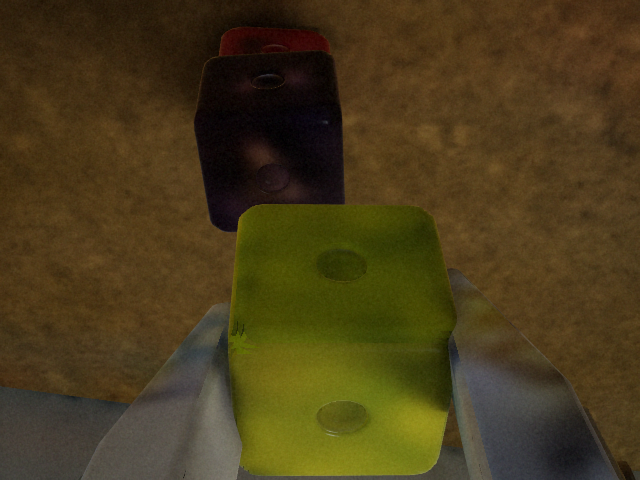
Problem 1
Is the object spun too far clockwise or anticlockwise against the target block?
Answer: clockwise

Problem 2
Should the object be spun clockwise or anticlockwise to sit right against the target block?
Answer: anticlockwise

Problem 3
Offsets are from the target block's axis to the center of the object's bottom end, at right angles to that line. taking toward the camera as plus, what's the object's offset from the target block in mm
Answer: +9.4 mm

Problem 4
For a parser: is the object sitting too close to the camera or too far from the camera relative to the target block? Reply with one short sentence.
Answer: It is too close to the camera.

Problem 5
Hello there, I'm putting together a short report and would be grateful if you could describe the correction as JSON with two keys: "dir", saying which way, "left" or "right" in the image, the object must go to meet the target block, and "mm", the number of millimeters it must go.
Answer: {"dir": "left", "mm": 12.6}

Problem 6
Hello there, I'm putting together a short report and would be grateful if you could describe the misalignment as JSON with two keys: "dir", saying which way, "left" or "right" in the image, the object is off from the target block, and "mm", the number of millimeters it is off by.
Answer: {"dir": "right", "mm": 12.6}
